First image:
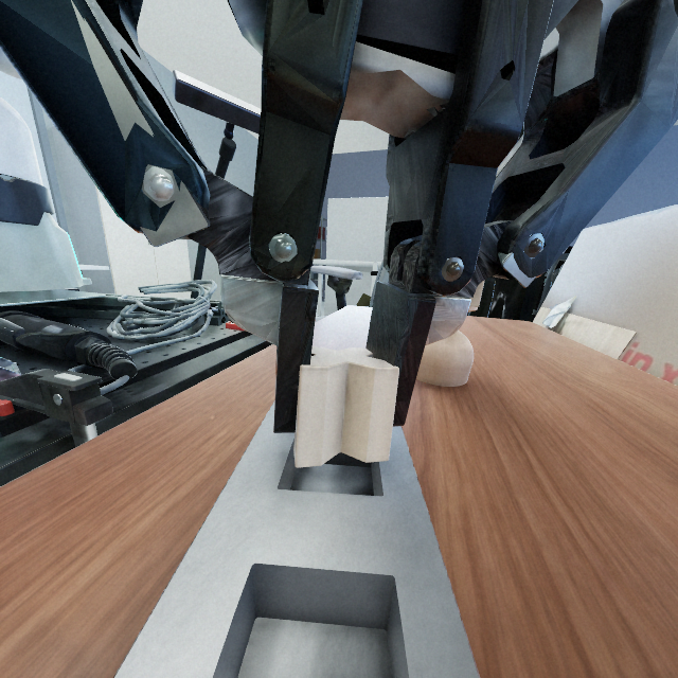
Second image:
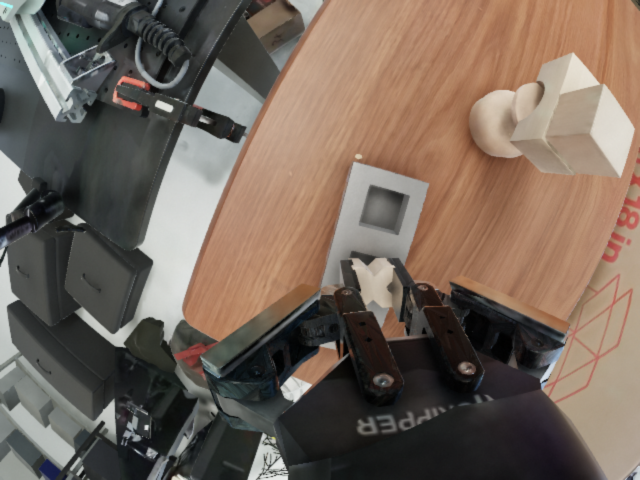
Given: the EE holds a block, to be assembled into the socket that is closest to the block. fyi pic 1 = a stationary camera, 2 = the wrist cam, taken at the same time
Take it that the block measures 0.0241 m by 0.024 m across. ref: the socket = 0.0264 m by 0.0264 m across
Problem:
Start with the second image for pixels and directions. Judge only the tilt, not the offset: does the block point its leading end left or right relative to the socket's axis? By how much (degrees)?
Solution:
Left, 5 degrees
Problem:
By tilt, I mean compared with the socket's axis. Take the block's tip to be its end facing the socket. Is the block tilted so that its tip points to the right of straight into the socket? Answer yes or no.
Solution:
no
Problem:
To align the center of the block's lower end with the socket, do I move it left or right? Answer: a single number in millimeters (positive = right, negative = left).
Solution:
-0.3
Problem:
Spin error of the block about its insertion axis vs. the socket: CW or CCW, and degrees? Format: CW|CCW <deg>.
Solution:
CCW 15
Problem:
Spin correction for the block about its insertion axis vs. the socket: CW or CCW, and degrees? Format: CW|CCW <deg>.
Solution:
CW 15
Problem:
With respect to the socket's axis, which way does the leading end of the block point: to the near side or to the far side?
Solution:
Far side
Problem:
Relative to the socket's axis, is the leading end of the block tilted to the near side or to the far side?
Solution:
Far side
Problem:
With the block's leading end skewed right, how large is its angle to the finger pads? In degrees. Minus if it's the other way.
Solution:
0
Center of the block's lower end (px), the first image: (334, 438)
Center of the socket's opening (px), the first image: (333, 455)
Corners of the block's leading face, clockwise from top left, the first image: (291, 420), (362, 418), (389, 462), (294, 468)
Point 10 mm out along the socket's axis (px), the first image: (335, 426)
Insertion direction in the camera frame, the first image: [-0.05, 0.96, 0.27]
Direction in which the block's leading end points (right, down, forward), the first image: [-0.08, 0.98, 0.16]
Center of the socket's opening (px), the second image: (365, 274)
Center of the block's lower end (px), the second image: (366, 276)
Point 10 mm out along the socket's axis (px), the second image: (366, 279)
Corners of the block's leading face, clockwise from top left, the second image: (347, 258), (385, 257), (384, 294), (347, 295)
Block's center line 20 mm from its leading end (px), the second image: (372, 285)
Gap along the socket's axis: 5.4 mm
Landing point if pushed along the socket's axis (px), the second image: (365, 273)
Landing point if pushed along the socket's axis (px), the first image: (334, 454)
